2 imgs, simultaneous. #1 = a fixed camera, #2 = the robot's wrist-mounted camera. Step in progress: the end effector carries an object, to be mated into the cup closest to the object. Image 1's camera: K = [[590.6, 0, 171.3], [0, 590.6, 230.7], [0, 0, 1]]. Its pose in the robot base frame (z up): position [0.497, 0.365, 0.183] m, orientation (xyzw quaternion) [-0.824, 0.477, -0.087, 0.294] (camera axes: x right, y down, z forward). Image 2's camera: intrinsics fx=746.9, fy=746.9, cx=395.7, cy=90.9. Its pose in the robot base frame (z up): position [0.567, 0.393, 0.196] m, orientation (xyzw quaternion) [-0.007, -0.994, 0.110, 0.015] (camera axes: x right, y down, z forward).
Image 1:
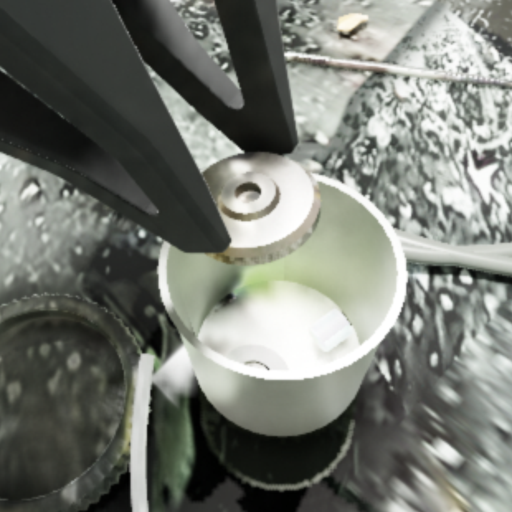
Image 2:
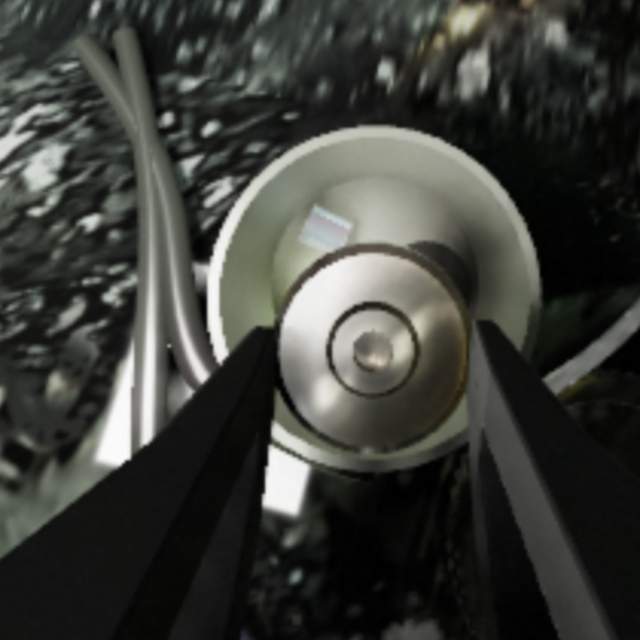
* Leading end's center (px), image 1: (251, 212)
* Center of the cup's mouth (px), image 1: (277, 262)
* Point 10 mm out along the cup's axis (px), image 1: (278, 240)
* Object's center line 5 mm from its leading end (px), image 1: (248, 198)
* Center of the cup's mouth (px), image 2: (375, 290)
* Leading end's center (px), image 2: (373, 341)
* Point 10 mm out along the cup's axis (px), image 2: (375, 293)
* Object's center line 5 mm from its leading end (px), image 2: (373, 348)
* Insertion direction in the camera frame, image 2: [-0.03, 0.22, 0.98]
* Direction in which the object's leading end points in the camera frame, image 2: [-0.02, 0.12, 0.99]
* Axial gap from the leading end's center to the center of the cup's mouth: 16.1 mm
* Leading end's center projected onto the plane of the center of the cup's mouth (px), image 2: (373, 331)
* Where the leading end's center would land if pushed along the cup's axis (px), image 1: (253, 250)
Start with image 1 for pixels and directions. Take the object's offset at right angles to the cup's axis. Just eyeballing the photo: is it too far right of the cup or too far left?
It's too far left.
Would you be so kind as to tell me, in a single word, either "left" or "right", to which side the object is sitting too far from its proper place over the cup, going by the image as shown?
left
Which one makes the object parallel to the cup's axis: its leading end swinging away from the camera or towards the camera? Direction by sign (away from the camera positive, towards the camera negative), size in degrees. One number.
+3
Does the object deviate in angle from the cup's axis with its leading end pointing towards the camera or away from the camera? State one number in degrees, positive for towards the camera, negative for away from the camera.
+3
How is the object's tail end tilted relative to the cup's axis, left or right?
Left
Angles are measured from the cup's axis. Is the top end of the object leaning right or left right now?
Left
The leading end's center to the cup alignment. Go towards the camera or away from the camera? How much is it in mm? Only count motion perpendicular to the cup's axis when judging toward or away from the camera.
Towards, 3.7 mm
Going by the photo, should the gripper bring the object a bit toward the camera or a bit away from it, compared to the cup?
A bit toward the camera, 3.7 mm.
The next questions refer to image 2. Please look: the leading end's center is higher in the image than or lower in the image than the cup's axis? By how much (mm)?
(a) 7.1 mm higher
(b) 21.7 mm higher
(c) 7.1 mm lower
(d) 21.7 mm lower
c
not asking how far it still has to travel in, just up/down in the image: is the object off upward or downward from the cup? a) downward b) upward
a
